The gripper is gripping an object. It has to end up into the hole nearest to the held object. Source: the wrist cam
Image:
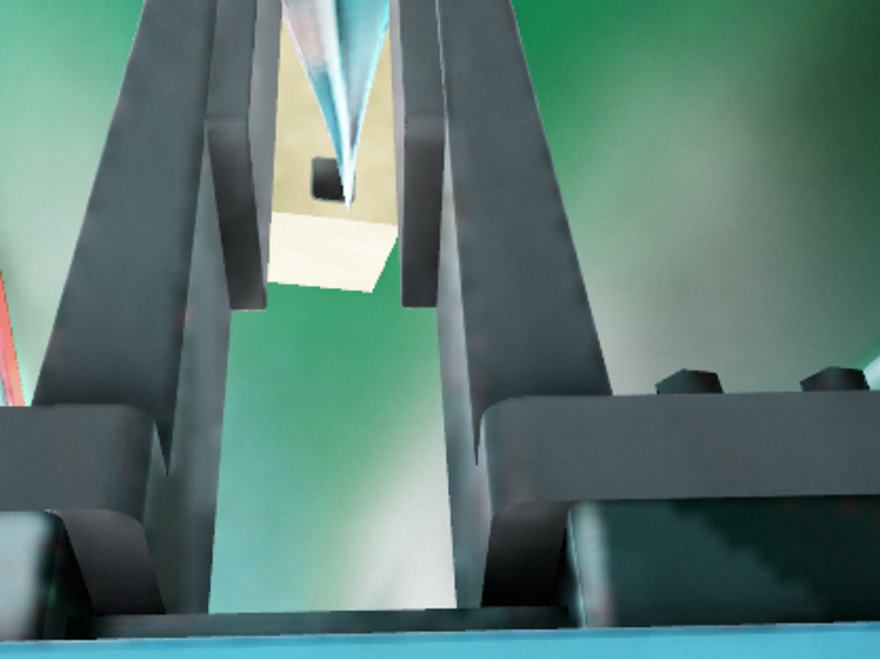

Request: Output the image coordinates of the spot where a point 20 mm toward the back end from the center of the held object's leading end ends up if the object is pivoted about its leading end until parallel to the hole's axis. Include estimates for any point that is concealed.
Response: (377, 122)
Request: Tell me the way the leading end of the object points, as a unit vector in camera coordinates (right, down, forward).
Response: [0.00, 0.55, 0.83]
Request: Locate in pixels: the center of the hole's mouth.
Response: (332, 180)
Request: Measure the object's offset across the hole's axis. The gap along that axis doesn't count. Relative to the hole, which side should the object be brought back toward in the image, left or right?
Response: Left
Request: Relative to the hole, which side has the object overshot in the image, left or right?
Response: Right
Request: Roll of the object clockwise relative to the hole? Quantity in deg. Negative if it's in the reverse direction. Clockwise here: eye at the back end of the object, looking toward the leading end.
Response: -11
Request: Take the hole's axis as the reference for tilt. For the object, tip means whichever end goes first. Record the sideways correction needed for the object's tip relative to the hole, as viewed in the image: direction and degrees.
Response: Left, 12°
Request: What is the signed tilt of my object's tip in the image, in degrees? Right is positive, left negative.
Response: 12°
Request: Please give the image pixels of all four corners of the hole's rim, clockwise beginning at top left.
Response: (313, 157), (353, 162), (352, 202), (312, 198)
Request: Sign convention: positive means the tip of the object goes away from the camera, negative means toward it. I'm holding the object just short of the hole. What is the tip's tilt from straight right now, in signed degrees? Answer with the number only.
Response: 4
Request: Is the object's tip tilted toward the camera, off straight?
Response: No.
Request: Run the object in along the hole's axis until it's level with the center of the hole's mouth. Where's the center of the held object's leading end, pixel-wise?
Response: (337, 228)
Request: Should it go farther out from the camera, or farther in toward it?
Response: Farther out from the camera, 7.7 mm.
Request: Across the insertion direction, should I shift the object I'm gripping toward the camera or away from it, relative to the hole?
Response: I should shift it away from the camera.
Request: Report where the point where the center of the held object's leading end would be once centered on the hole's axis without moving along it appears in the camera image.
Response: (342, 151)
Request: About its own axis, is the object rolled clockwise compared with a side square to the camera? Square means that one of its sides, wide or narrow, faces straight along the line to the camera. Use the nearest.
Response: No
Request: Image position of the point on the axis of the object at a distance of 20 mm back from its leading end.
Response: (342, 121)
